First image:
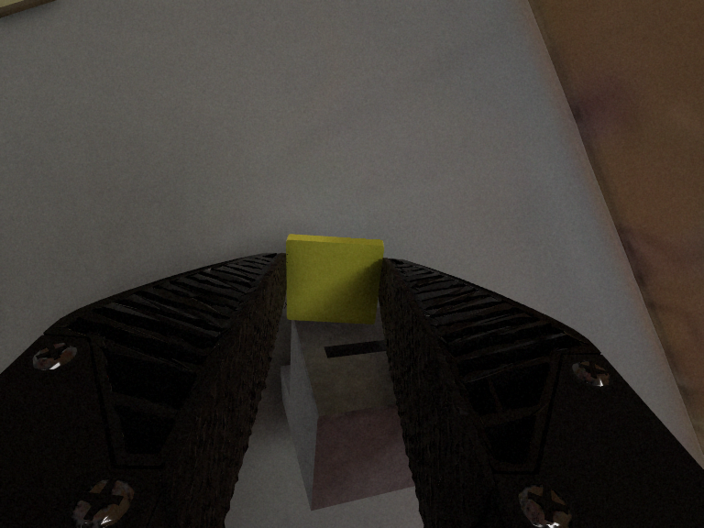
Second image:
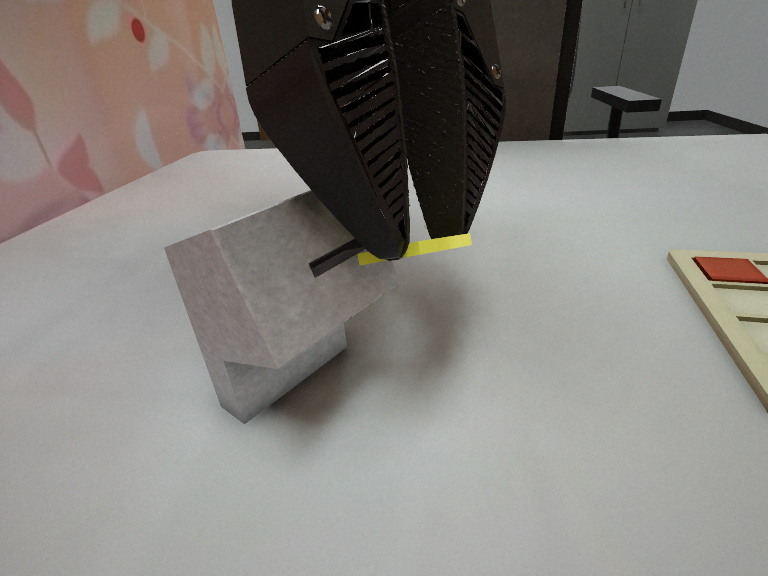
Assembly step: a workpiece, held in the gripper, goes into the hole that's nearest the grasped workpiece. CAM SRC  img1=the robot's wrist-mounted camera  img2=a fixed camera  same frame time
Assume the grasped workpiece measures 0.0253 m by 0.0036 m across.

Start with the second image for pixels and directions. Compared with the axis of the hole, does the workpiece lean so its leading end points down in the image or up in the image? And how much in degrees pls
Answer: Down, 1 degree
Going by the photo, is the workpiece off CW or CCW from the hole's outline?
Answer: It's off 16° CW.
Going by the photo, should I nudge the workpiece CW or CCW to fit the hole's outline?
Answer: Nudge it 16° CCW.
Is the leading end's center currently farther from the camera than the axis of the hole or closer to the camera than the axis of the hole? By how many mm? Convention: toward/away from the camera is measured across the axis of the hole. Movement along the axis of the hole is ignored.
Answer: Farther, 12 mm
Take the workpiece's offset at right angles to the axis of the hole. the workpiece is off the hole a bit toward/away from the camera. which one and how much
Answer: away, 12 mm
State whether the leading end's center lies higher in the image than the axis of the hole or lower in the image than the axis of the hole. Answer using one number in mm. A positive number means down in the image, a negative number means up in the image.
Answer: +3
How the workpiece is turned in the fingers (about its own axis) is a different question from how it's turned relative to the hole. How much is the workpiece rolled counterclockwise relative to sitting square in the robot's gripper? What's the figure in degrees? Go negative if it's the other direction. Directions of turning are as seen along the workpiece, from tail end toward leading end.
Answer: -1
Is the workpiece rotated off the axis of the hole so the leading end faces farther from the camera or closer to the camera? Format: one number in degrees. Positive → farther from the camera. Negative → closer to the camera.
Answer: -1
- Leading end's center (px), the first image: (331, 318)
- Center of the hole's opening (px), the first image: (369, 347)
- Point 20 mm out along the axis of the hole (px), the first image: (377, 289)
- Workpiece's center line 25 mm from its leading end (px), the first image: (335, 240)
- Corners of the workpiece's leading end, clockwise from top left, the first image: (288, 312), (374, 317), (374, 324), (286, 319)
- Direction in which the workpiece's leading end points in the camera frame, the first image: [-0.07, 0.88, 0.48]
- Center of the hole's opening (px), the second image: (342, 253)
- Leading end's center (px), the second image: (385, 255)
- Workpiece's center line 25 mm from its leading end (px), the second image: (447, 243)
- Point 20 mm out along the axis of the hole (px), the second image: (385, 245)
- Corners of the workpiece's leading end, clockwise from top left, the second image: (356, 254), (409, 245), (411, 255), (358, 265)
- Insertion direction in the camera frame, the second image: [-0.69, 0.06, 0.72]
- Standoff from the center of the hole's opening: 7 mm
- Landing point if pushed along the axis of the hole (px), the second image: (370, 257)
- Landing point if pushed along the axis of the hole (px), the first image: (329, 338)
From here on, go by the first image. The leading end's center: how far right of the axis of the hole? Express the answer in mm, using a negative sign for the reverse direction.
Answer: -12
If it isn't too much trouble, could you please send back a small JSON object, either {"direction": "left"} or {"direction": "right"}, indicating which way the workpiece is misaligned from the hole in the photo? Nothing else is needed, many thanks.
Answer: {"direction": "left"}
